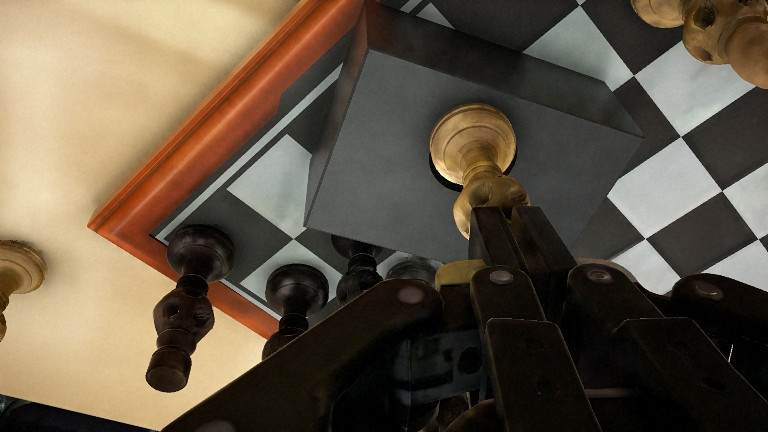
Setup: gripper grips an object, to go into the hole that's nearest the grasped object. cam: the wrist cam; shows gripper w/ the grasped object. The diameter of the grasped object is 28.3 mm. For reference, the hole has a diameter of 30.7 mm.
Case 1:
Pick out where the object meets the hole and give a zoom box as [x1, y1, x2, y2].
[380, 30, 570, 220]
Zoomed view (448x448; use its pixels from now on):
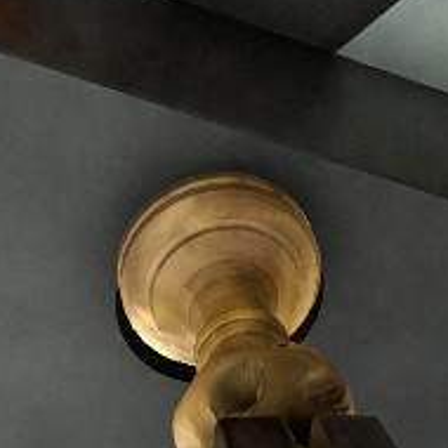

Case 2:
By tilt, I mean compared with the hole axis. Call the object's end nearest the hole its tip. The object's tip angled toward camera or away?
away

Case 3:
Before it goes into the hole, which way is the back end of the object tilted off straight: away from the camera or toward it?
The back end is tilted 2° toward the camera.

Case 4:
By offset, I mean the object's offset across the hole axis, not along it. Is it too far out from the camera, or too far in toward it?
Too far in toward the camera, 7 mm.

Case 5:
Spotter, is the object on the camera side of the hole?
Yes

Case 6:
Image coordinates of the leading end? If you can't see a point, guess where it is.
[214, 259]

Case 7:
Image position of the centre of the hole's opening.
[219, 297]

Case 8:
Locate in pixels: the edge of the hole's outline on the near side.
[193, 209]

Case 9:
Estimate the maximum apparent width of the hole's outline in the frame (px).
212

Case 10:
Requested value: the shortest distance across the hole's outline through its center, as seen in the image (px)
176

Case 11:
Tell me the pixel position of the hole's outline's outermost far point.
[243, 379]

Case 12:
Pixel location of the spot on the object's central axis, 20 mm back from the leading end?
[236, 330]

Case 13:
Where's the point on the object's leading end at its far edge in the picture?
[237, 339]

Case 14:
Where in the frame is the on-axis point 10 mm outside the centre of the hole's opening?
[230, 334]

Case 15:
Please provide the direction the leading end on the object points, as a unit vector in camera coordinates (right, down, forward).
[-0.03, -0.57, 0.82]

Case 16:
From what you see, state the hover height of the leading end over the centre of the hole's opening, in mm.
1

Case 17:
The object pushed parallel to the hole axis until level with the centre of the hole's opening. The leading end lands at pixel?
[213, 256]

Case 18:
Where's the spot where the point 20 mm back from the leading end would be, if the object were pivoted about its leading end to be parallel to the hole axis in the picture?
[236, 334]
